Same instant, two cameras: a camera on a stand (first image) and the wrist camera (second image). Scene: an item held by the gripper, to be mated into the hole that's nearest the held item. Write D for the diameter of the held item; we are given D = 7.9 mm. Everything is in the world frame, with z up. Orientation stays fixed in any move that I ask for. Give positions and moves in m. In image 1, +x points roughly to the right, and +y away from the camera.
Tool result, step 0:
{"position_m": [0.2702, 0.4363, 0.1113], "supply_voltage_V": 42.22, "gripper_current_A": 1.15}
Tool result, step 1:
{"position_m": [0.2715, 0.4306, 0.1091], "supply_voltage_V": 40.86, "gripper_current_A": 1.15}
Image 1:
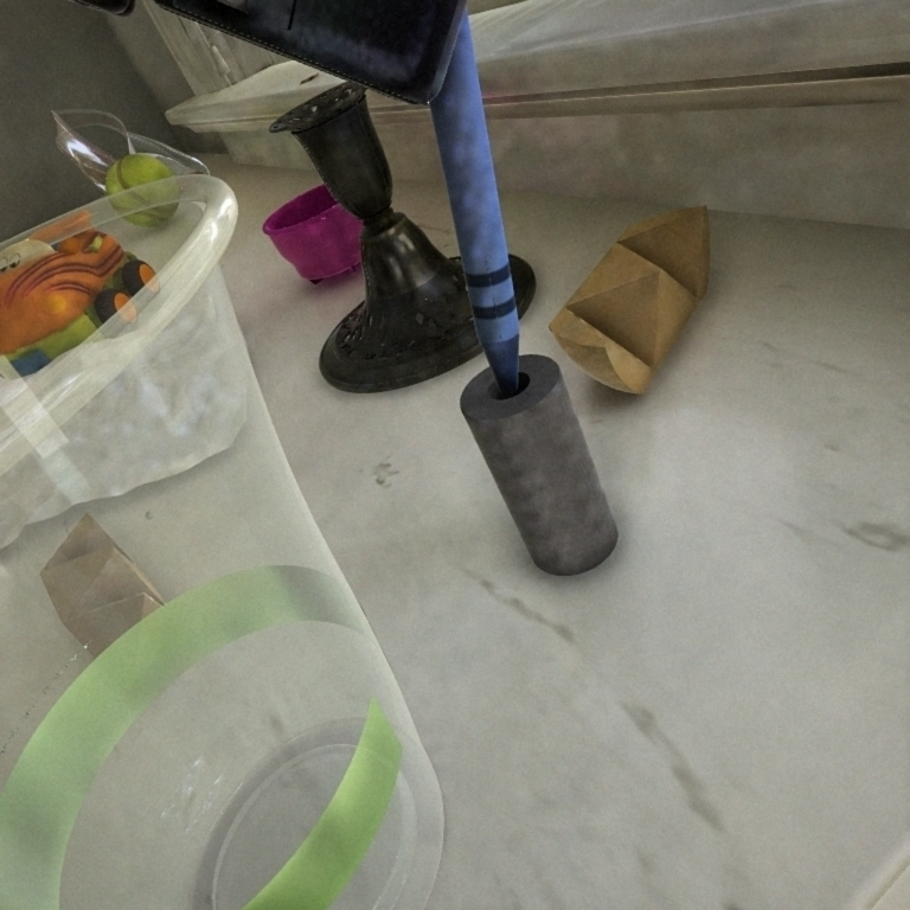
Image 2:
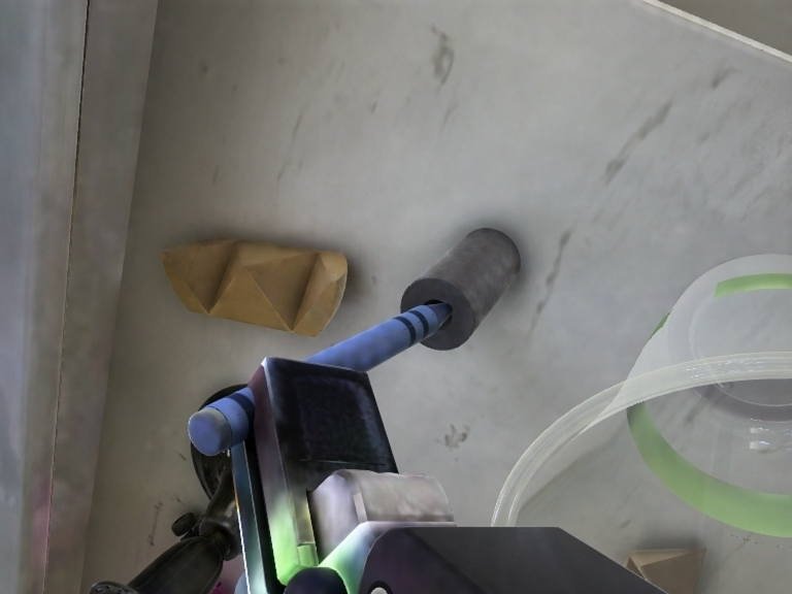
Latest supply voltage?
40.86 V
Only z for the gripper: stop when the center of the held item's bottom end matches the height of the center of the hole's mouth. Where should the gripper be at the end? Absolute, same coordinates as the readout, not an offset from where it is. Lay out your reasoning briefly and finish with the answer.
Now at [0.2715, 0.4306, 0.1091]
Move by [0.0000, 0.0000, -0.0023]
x: 0.2715 + 0.0000 = 0.2715
y: 0.4306 + 0.0000 = 0.4306
z: 0.1091 - 0.0023 = 0.1068
So: [0.2715, 0.4306, 0.1068]
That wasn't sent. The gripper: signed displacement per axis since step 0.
[0.0013, -0.0057, -0.0022]
